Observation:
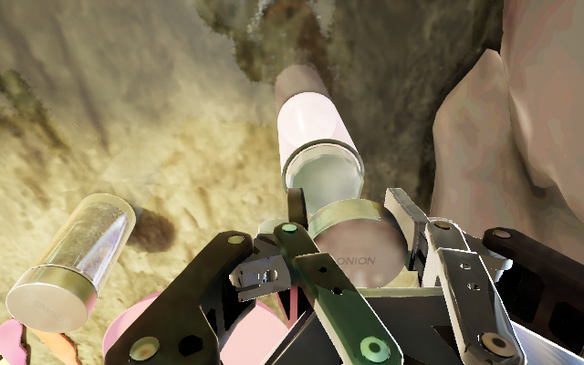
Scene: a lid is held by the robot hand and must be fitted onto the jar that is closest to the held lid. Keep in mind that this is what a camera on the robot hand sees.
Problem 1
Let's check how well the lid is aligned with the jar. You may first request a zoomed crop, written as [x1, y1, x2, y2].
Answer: [230, 80, 450, 300]
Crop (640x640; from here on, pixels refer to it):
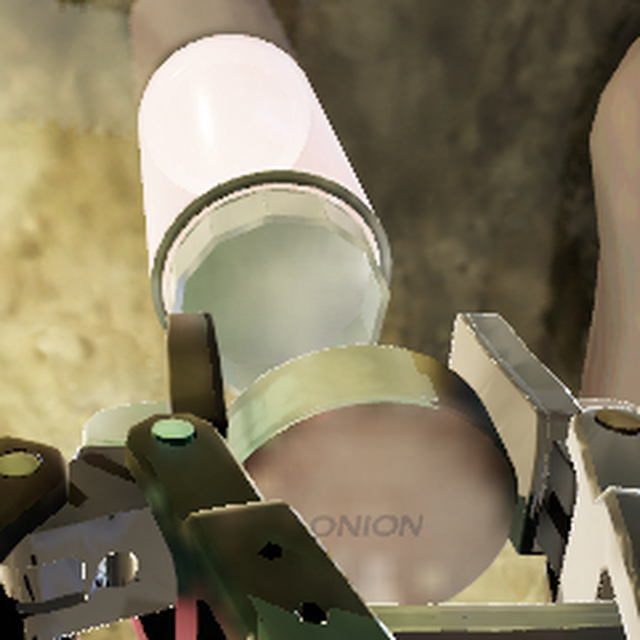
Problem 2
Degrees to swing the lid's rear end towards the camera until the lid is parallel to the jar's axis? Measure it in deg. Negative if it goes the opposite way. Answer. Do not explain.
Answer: -0.8
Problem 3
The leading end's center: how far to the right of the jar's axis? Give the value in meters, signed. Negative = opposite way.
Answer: 0.003
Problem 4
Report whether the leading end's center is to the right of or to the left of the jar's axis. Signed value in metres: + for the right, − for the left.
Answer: 0.003
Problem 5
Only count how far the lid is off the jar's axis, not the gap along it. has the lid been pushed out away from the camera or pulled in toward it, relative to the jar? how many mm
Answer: pushed out away from the camera, 10 mm
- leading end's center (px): (348, 464)
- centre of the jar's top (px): (280, 312)
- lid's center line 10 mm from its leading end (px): (361, 510)
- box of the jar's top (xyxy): [170, 214, 387, 399]
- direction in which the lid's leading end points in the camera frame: [-0.05, -0.51, 0.86]
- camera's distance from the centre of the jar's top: 17.5 cm
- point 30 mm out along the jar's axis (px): (311, 421)
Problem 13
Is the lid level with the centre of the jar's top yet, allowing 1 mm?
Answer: no
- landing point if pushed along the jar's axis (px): (313, 351)
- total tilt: 1.2°
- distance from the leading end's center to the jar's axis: 0.010 m
